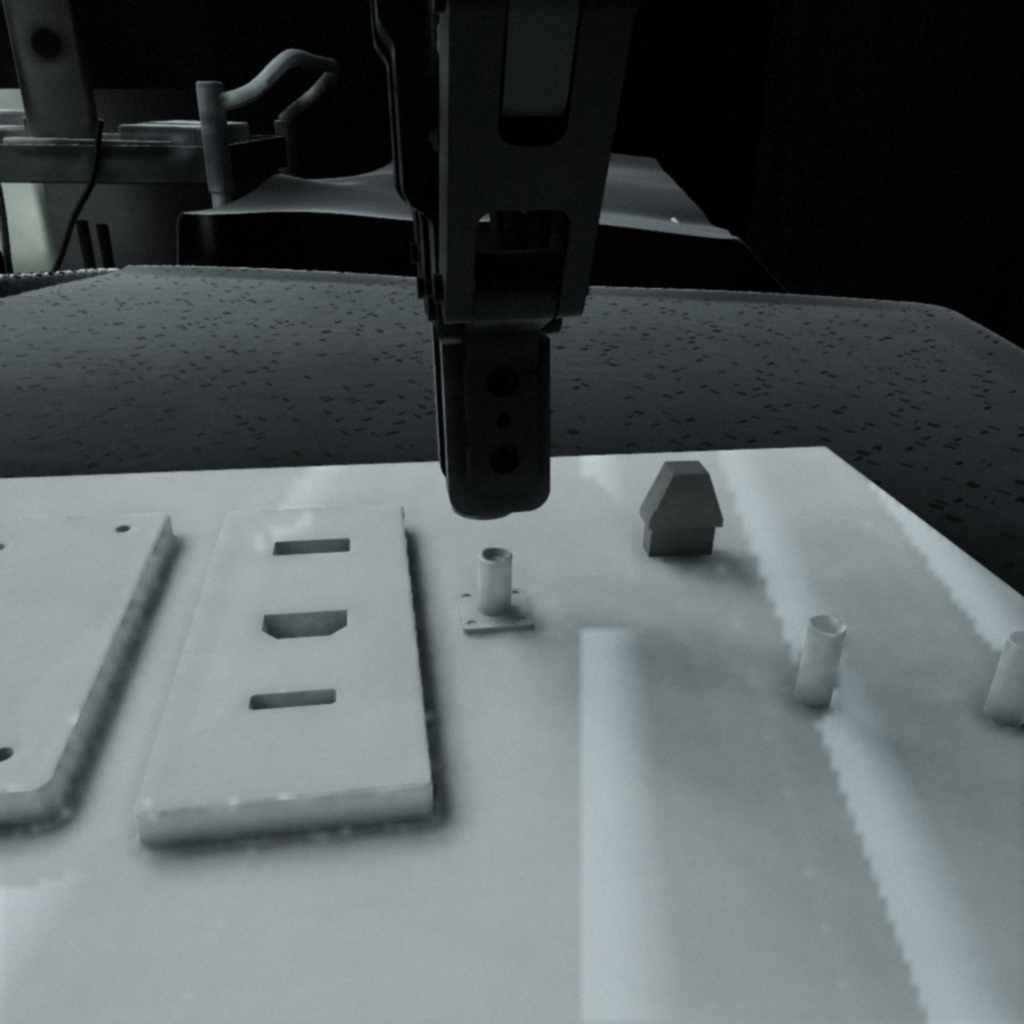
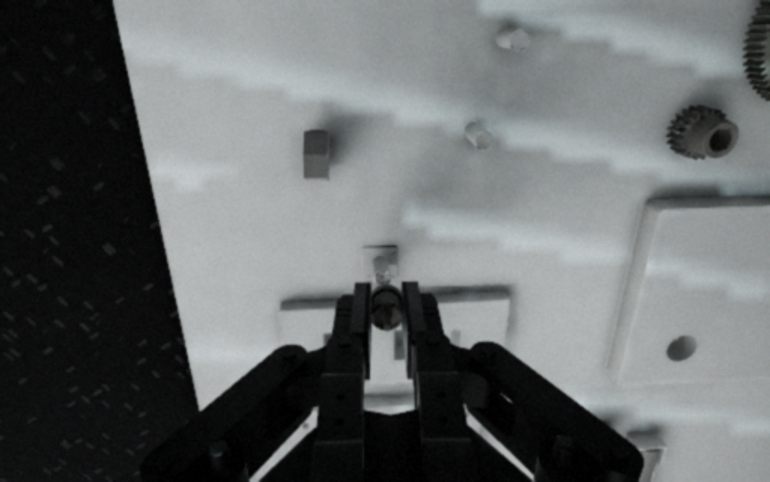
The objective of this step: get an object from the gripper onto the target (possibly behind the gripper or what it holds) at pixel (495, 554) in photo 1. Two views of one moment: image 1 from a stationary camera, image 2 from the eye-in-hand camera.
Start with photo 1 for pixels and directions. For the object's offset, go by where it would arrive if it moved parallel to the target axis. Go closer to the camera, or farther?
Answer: Farther.
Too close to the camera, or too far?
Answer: Too close.
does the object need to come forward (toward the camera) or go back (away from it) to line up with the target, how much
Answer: back, 1 mm
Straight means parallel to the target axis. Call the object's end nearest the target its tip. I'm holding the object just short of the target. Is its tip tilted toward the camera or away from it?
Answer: Toward the camera.
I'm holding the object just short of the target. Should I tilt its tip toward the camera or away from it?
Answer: Away from the camera.
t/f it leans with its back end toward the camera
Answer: false
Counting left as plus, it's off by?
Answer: 3 mm
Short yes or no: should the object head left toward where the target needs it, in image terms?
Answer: No
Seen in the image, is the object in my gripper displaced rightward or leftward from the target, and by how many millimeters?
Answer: Leftward, 3 mm
